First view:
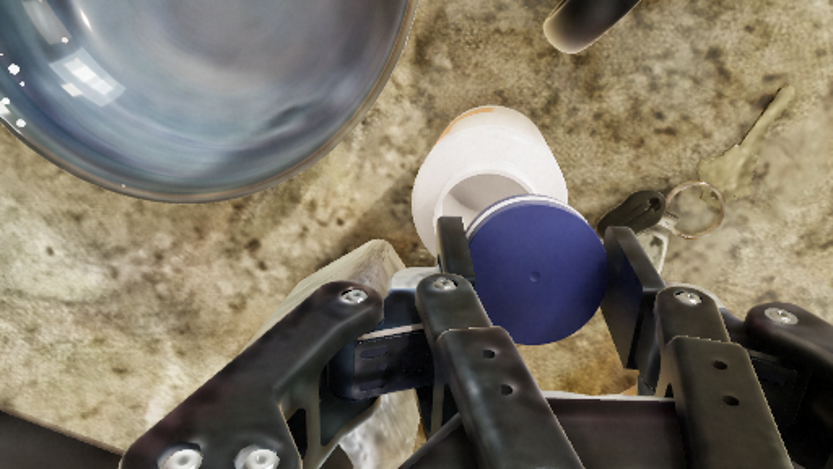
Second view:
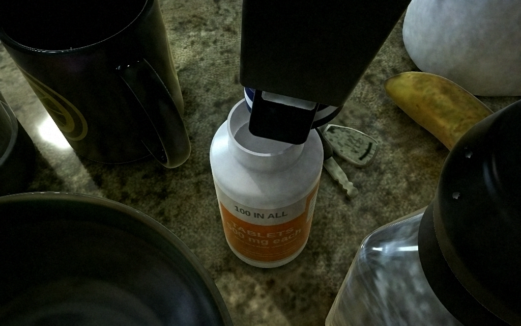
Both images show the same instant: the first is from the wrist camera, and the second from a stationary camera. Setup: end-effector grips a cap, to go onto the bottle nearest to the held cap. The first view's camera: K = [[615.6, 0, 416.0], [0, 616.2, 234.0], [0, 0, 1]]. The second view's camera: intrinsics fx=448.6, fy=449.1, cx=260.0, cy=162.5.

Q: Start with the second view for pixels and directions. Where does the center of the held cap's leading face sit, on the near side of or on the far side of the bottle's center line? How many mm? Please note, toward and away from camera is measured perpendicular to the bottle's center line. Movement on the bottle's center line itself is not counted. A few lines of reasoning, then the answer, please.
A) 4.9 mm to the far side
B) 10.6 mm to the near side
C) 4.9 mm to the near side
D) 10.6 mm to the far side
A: The second view: leading end at (295, 95), bottle at (266, 122)
The first view: leading end at (526, 263), bottle at (487, 223)
Let g be the gap along the axis, d the offset away from the second view's camera, and s the offset to the right in the second view
s ≈ 11.0 mm
In the second view it looks 11.0 mm out along the axis: 0.6 g + 0.8 d - 0.04 s = 11.0
In the first view it looks 11.6 mm across the axis (right is positive): 1.0 d + 0.09 s = 11.6
Solving: g = 4.9 mm, d = 10.6 mm
=> D
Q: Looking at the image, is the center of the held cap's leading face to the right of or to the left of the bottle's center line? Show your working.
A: Leading end at (295, 95), bottle at (266, 122)
Gap along the axis ≈ 4.9 mm
Pushed straight on, it lands at (294, 103)
Its miss has a component of 27.3 px right
Scale that way ≈ 2.47 px/mm
Offset = 27.3 / 2.47 = 11.1 mm
=> Right
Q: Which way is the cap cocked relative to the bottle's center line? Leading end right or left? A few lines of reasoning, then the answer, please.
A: Leading end at (295, 95)
10 mm back along its center line: (294, 76)
If it were straight, that would be at (296, 77)
The difference has a component of 2.0 px left
At about 2.62 px/mm, that's 2.0 / 2.62 = 0.8 mm
Its rear end leans asin(0.8 / 10) = 5° that way, so its leading end points right
=> Right
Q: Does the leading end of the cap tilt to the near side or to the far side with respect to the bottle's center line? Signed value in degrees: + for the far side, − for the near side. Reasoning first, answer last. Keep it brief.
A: Leading end at (295, 95)
10 mm back along its center line: (294, 76)
If it were straight, that would be at (296, 77)
The difference has a component of 2.1 px to the far side
At about 1.95 px/mm, that's 2.1 / 1.95 = 1.1 mm
Its rear end leans asin(1.1 / 10) = 6° that way, so its leading end points to the near side
=> -6
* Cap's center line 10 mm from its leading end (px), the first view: (532, 273)
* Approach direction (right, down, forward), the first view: [0.12, -0.28, 0.95]
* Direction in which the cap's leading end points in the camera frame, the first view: [0.02, -0.21, 0.98]
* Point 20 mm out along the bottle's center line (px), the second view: (266, 89)
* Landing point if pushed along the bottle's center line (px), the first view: (526, 258)
